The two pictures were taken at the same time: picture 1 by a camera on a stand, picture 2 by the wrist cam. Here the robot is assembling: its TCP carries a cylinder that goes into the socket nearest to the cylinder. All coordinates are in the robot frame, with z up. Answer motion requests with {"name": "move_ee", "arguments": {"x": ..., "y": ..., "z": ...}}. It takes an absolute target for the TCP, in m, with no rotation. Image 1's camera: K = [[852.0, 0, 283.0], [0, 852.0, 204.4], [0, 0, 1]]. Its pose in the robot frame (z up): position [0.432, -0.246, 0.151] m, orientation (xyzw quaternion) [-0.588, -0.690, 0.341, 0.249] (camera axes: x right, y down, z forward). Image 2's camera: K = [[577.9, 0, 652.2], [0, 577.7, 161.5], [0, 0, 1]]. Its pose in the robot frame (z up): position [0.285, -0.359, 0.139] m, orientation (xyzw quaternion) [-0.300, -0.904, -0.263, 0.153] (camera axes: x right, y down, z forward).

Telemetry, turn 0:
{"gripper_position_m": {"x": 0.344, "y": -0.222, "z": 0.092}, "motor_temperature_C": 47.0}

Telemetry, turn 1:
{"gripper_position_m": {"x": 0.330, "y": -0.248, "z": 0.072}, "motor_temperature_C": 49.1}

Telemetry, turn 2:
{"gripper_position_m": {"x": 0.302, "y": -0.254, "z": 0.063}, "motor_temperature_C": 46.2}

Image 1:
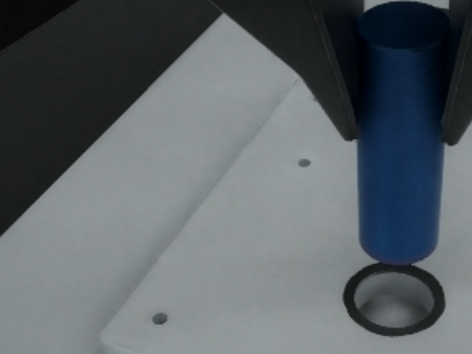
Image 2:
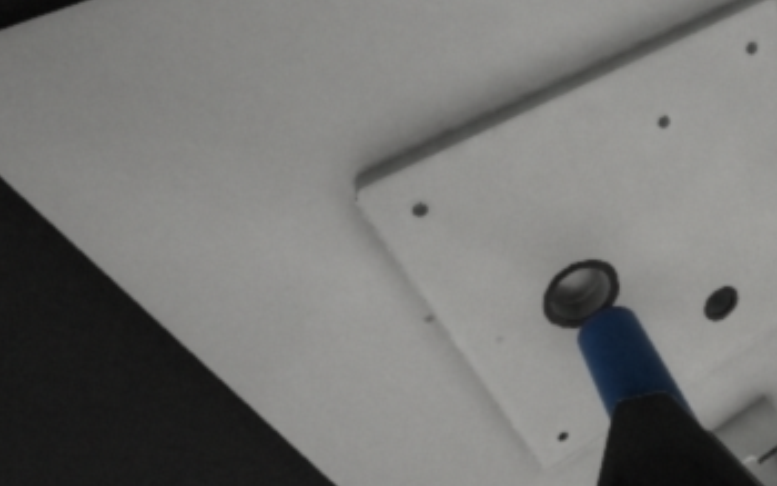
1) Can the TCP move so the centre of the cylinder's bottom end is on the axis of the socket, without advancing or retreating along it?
{"name": "move_ee", "arguments": {"x": 0.303, "y": -0.254, "z": 0.063}}
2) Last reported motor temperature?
46.2 C
